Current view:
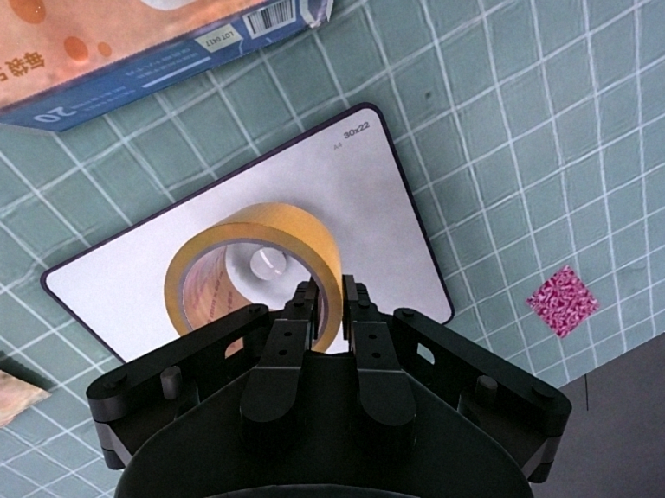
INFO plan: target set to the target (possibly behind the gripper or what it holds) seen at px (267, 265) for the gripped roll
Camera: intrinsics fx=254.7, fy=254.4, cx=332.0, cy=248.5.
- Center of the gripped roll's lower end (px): [276, 266]
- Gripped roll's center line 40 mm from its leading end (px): [261, 294]
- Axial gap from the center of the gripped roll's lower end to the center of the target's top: 20.3 mm
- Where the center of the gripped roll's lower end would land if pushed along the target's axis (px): [278, 256]

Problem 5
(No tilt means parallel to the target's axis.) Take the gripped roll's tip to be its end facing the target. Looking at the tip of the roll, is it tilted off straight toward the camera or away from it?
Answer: Toward

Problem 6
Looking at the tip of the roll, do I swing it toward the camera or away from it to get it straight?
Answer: Away

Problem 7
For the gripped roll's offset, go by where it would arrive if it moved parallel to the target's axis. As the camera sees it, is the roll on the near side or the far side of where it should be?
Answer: the near side

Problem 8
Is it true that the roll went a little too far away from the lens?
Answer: No

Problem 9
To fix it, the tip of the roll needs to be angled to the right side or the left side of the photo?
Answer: It needs to be angled to the left side.
